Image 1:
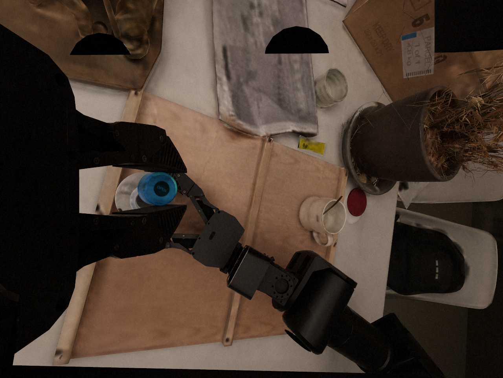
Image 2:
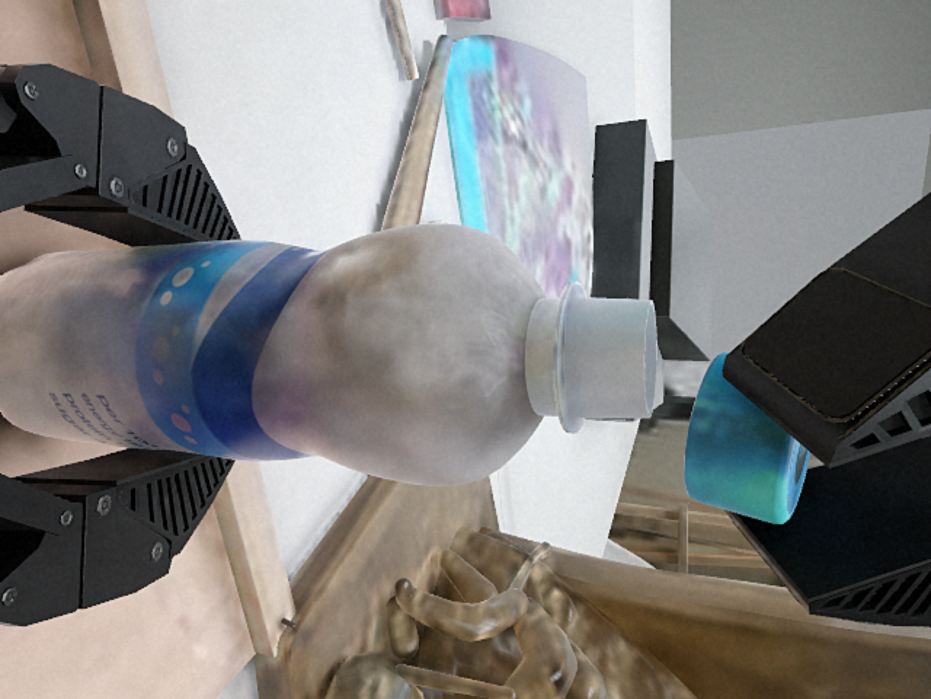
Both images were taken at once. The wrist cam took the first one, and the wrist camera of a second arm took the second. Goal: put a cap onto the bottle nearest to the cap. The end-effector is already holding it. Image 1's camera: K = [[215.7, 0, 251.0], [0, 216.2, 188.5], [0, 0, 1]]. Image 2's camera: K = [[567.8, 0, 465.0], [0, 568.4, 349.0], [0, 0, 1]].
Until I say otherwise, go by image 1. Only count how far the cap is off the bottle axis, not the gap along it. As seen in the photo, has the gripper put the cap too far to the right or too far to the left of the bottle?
It has put it too far to the right.

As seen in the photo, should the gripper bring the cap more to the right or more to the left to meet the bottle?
It should bring it more to the left.

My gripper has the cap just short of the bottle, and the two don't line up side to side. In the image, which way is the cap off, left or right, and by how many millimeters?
Right, 5.2 mm

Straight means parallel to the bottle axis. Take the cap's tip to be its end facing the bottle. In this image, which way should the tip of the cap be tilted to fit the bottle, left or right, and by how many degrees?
Right, 16 degrees

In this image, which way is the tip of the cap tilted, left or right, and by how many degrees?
Left, 16 degrees

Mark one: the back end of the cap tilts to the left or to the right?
right

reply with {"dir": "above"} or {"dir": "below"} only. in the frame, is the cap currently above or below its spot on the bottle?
{"dir": "above"}

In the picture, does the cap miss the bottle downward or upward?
It misses upward in the picture.
